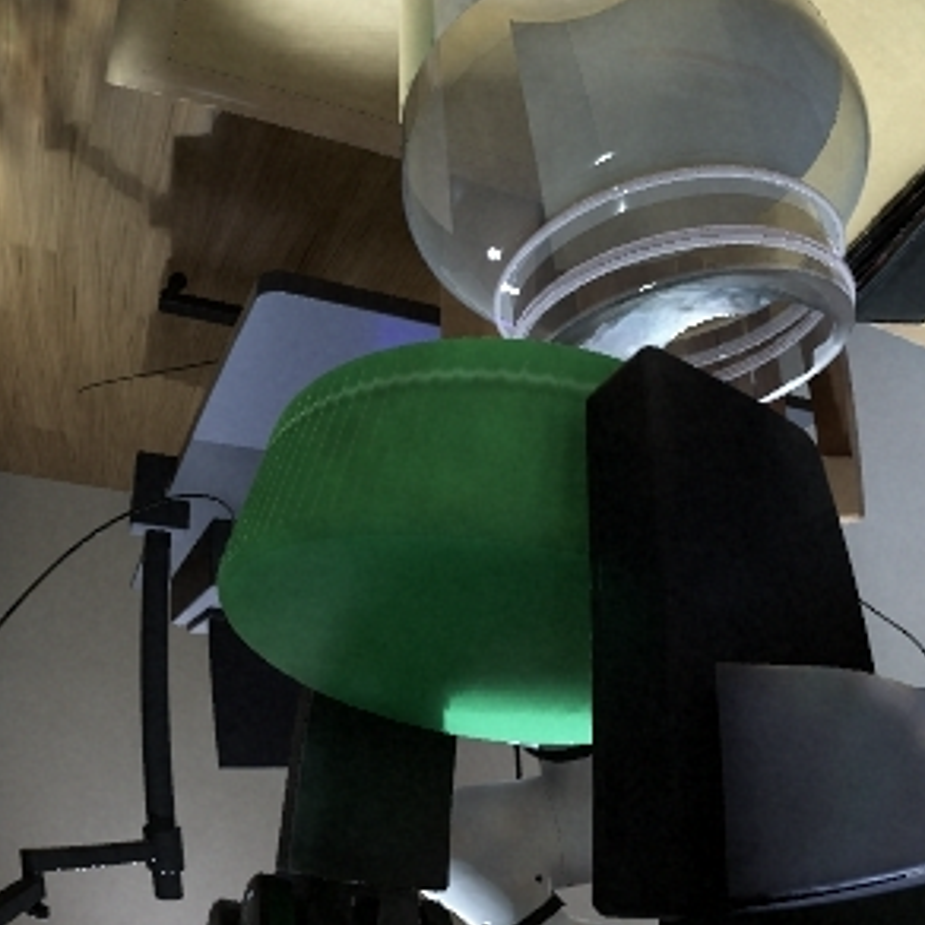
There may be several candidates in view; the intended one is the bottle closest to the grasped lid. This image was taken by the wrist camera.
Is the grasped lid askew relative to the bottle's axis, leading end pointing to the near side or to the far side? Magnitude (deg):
20° to the far side

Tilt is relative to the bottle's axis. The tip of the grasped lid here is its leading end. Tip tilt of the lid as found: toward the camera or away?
As found, the tip is tilted 20° away from the camera.

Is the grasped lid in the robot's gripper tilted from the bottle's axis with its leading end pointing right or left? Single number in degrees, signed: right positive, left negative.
8

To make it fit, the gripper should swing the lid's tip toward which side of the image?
Left

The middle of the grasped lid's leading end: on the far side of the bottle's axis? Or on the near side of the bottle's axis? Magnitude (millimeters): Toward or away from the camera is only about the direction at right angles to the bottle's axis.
11.2 mm to the near side

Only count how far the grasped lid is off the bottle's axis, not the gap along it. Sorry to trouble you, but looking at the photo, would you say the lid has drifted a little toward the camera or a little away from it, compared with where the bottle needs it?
toward

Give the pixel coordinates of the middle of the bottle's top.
(693, 367)

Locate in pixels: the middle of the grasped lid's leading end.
(514, 523)

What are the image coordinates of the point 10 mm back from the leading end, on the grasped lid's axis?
(504, 599)

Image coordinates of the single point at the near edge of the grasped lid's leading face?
(457, 335)

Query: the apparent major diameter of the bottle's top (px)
344

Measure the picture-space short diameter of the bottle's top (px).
148

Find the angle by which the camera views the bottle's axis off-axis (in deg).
66

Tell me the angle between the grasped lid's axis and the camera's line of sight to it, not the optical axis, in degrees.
58

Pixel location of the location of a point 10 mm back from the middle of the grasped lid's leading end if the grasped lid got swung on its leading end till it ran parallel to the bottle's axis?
(523, 607)

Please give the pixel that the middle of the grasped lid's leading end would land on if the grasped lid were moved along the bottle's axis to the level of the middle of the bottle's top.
(496, 367)
